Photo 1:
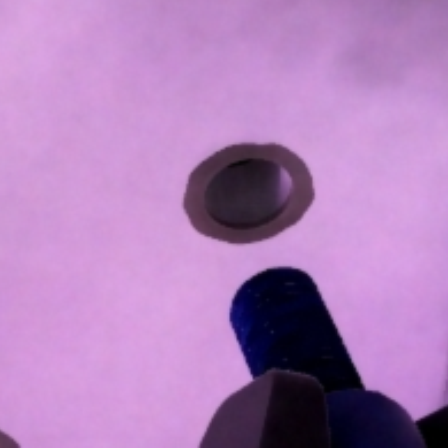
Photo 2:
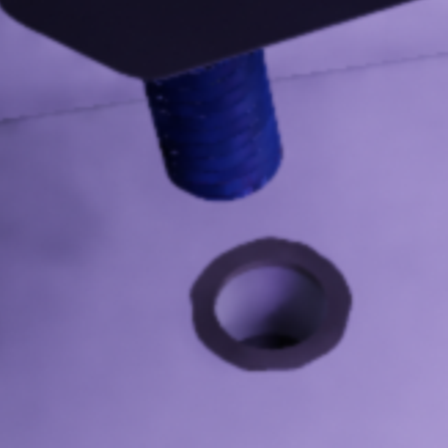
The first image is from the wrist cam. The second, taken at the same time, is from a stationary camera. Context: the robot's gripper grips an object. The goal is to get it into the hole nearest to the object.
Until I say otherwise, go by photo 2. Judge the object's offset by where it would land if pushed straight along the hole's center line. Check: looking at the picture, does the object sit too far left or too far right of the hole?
Too far left
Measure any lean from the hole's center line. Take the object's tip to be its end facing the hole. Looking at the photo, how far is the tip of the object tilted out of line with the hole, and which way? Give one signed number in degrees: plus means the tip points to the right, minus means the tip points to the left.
8°
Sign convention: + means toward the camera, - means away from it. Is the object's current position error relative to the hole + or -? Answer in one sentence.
The error is +.
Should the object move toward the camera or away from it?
away
